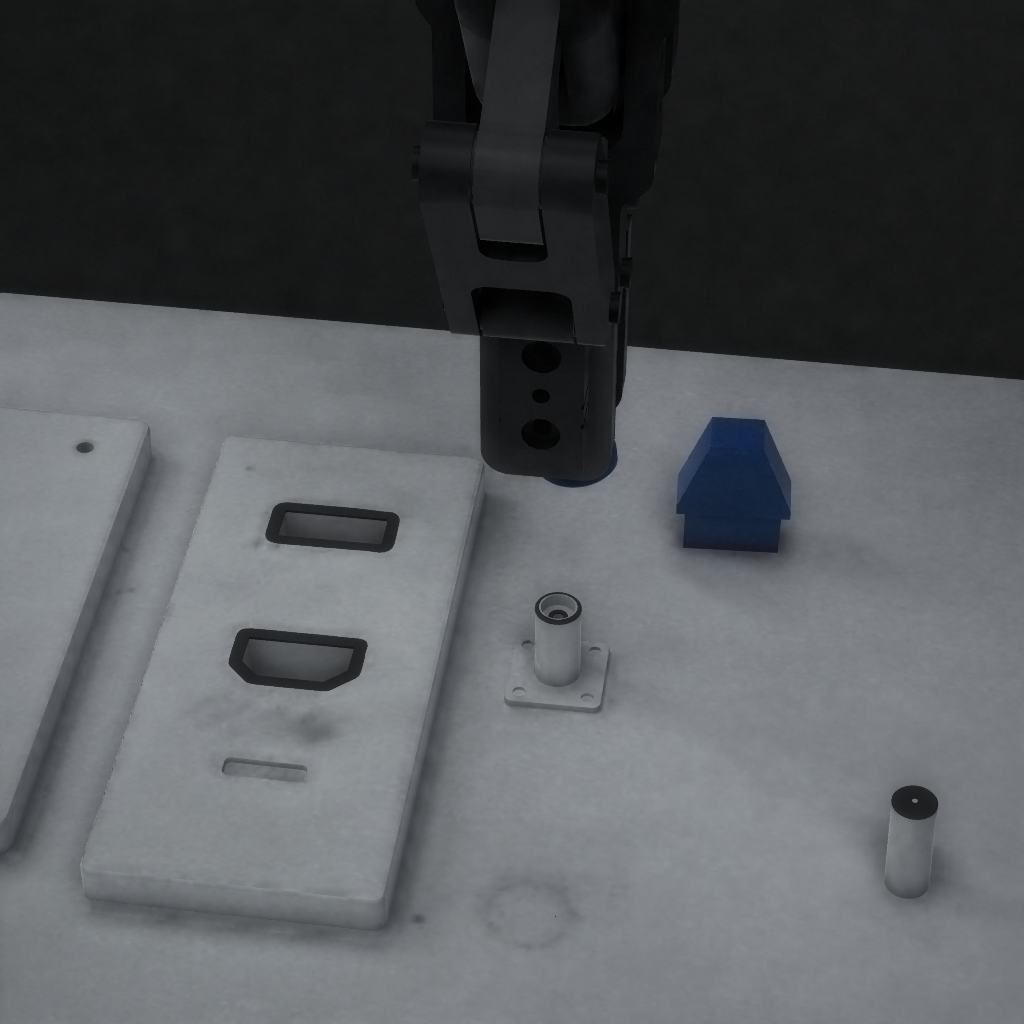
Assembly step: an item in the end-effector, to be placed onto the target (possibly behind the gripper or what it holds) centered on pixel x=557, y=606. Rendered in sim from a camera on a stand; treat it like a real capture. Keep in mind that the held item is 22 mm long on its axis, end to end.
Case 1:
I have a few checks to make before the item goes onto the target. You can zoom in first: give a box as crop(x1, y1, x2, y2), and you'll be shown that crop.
crop(380, 430, 710, 760)
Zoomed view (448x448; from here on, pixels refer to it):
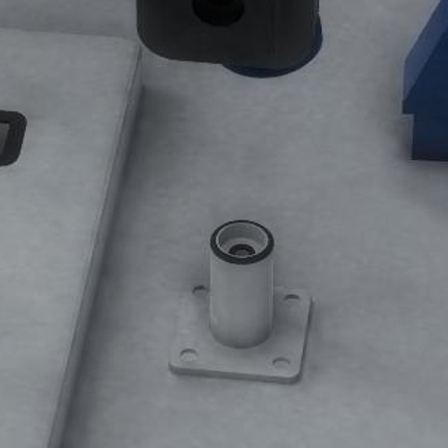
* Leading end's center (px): [267, 45]
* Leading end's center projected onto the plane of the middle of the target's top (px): [262, 199]
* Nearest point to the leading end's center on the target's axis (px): [245, 85]
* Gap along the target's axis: 25.9 mm

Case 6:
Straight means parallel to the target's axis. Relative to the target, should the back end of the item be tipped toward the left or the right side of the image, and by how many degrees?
Toward the right side, 8 degrees

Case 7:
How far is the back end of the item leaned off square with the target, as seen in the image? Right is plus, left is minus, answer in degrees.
-8°

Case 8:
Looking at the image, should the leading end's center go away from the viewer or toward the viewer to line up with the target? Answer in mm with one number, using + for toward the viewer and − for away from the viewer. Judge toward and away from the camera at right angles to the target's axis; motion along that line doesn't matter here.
8.1

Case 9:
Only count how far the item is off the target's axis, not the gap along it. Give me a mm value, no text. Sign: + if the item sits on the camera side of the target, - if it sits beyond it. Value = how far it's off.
-8.1
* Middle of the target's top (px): [241, 239]
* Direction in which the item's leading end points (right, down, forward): [0.12, 0.77, 0.62]
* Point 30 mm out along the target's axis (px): [246, 60]
